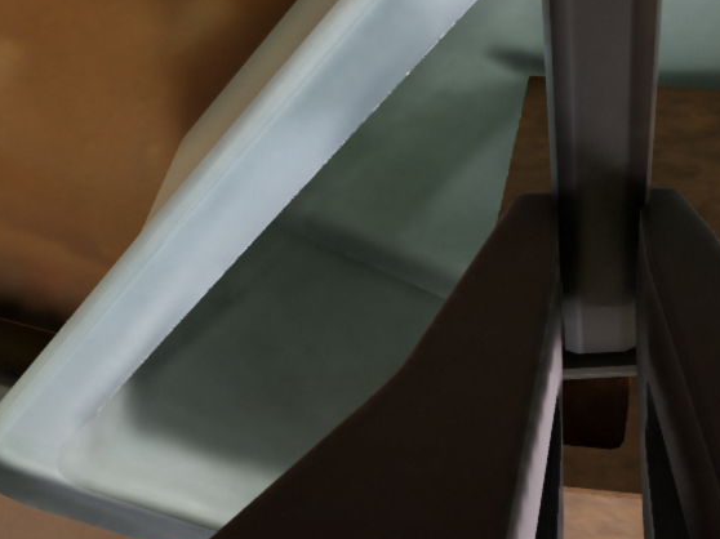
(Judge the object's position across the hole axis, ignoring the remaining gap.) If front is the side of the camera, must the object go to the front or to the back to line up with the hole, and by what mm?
To the back, 3.5 mm.
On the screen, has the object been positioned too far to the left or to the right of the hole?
It has been positioned too far to the right.
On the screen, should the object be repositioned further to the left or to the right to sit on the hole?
It should be repositioned further to the left.
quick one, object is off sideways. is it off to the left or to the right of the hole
to the right
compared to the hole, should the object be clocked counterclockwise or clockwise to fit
clockwise
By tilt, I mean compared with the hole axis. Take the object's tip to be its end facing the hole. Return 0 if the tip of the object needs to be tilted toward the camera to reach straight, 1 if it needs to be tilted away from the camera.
0
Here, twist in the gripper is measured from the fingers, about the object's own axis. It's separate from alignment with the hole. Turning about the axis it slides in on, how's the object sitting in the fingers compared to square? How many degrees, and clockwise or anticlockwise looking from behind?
2 degrees anticlockwise
